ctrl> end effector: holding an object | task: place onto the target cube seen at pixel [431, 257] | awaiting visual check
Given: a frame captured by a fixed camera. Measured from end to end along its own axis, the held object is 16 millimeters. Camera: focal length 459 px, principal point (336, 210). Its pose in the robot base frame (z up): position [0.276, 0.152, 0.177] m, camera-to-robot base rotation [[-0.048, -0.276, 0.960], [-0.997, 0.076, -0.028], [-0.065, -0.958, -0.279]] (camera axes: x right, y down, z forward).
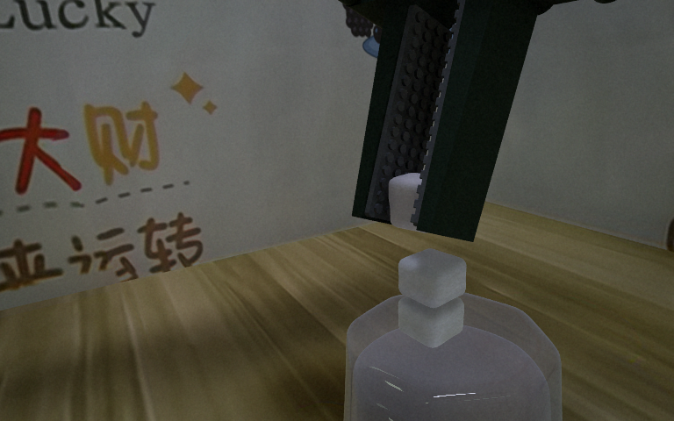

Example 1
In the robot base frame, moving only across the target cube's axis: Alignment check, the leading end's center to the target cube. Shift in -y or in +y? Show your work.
Move right ≈ 3.5 mm, along [-0.23, -0.97, 0.00]
Move away from the camera ≈ -5.3 mm, along [0.97, -0.23, 0.00]
y: 3.5 × -0.97 + -5.3 × -0.23 = -2.2 mm
Answer: -y
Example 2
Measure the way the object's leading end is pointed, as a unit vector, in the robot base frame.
[-0.01, -0.03, -1.00]
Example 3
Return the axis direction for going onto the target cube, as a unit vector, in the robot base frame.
[0.00, 0.00, -1.00]
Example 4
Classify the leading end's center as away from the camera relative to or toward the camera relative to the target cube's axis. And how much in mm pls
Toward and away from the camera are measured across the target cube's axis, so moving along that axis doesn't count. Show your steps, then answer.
Leading end at (420, 226), target cube at (431, 257)
Gap along the axis ≈ 8.3 mm
Pushed straight on, it lands at (420, 251)
Its miss has a component of 6.4 px away from the camera
Scale that way ≈ 1.19 px/mm
Offset = 6.4 / 1.19 = 5.4 mm
Answer: away, 5.4 mm
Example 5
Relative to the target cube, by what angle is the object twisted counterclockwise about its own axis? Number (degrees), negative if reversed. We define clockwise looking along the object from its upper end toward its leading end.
7
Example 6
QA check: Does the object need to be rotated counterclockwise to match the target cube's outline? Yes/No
No
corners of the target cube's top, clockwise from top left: (397, 257), (430, 245), (467, 257), (433, 271)
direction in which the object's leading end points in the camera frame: [0.09, 0.96, 0.27]
